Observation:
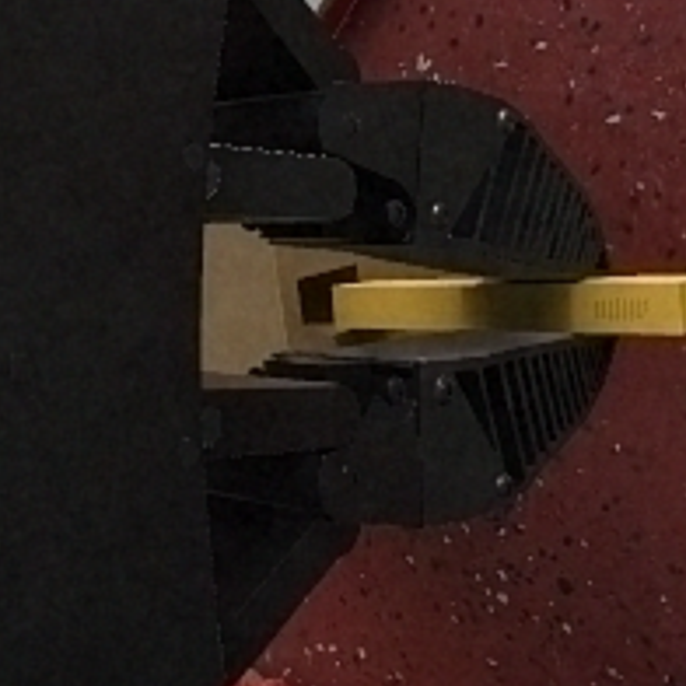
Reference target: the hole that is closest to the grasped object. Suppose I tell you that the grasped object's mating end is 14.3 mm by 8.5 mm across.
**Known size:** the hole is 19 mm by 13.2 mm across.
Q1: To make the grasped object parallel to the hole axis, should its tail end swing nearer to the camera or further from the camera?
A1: Further
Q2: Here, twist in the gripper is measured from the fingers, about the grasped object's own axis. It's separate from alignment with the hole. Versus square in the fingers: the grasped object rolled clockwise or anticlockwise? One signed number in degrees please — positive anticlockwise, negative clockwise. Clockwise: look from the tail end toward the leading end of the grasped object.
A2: 7
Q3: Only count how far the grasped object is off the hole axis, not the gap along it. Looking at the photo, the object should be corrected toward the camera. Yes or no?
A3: Yes
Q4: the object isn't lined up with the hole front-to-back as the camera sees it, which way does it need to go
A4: forward, toward the camera
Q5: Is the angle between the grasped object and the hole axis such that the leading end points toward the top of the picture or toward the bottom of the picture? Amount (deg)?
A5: Up, 1°
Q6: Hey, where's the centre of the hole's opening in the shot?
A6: [331, 302]
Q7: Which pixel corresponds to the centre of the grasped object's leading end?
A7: [355, 303]
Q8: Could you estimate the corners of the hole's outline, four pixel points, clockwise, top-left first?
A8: [296, 279], [356, 263], [364, 324], [306, 343]
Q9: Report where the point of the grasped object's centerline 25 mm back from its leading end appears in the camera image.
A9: [435, 303]
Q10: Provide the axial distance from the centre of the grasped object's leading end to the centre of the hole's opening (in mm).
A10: 1 mm
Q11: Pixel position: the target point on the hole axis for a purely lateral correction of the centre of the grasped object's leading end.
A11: [336, 302]
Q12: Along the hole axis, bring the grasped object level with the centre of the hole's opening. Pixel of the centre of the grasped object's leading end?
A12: [351, 303]
